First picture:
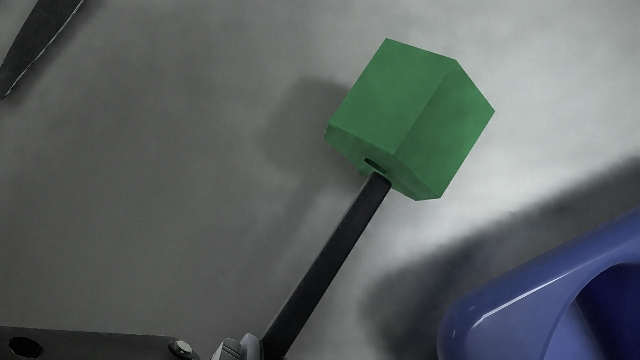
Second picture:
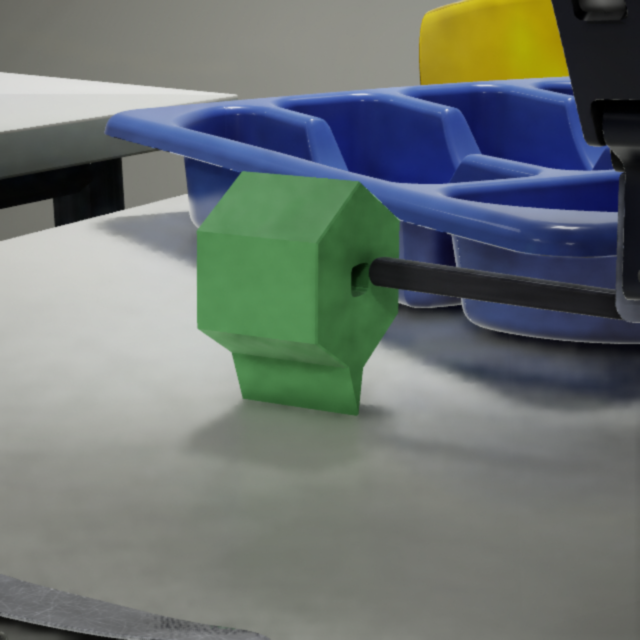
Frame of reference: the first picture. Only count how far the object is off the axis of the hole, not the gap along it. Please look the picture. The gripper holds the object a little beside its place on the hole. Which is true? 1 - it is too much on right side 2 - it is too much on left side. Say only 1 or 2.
1
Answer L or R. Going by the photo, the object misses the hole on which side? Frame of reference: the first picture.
R
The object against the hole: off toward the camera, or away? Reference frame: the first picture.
toward the camera
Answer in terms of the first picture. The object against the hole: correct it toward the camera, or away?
away
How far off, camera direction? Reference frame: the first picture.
1.8 mm too close to the camera.
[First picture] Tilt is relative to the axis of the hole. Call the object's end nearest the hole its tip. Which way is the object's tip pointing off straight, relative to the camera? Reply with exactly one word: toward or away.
toward
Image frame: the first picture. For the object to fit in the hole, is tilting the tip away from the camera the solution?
Yes
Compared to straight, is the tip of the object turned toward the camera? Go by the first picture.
Yes
